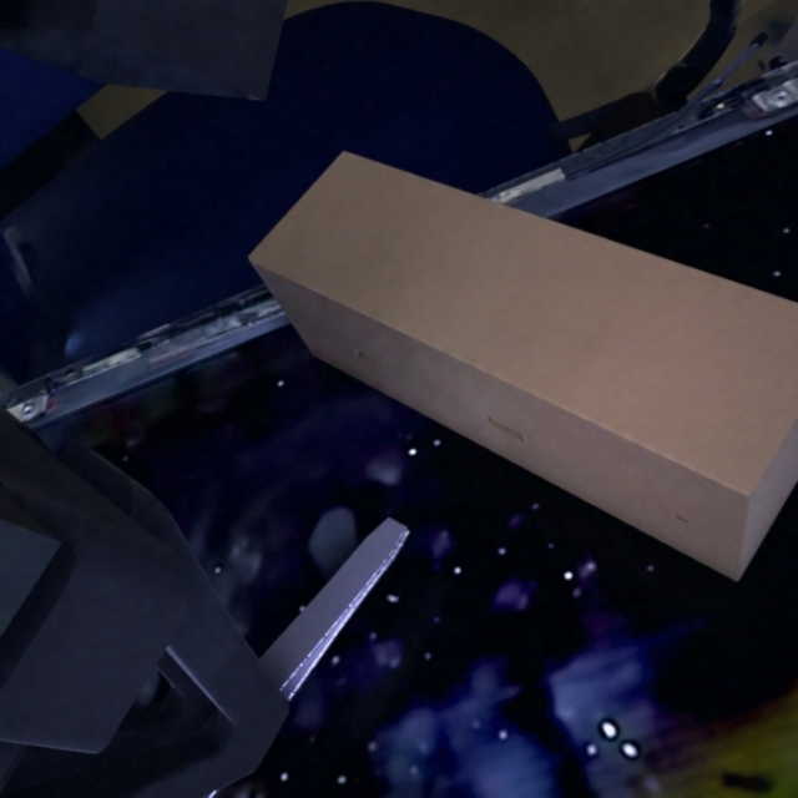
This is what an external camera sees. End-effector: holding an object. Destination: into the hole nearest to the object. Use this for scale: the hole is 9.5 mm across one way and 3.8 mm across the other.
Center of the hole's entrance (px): [505, 429]
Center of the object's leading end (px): [399, 524]
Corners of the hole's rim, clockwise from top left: [486, 415], [521, 434], [524, 442], [489, 424]
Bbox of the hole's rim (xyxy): [486, 415, 524, 442]
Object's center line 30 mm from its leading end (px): [308, 637]
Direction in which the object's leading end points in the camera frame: [0.61, -0.71, 0.34]
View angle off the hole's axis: 72°
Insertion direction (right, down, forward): [0.59, -0.76, 0.27]
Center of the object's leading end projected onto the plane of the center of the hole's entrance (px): [478, 418]
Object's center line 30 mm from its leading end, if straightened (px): [312, 641]
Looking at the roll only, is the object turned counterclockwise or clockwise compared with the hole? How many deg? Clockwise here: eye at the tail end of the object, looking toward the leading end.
Counterclockwise, 10°
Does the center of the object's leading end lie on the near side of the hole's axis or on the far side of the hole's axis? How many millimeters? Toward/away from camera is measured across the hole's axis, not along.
Far side, 5.3 mm
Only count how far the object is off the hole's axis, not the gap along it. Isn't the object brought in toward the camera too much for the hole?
No
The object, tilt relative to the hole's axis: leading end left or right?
Right
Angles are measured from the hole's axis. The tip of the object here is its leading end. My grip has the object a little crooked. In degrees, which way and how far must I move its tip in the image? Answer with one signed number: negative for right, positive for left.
2°
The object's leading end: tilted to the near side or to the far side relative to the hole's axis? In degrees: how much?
Far side, 4°
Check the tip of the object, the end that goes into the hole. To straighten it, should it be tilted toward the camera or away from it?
Toward the camera
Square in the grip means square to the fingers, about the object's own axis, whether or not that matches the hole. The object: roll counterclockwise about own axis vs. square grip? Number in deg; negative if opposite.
1
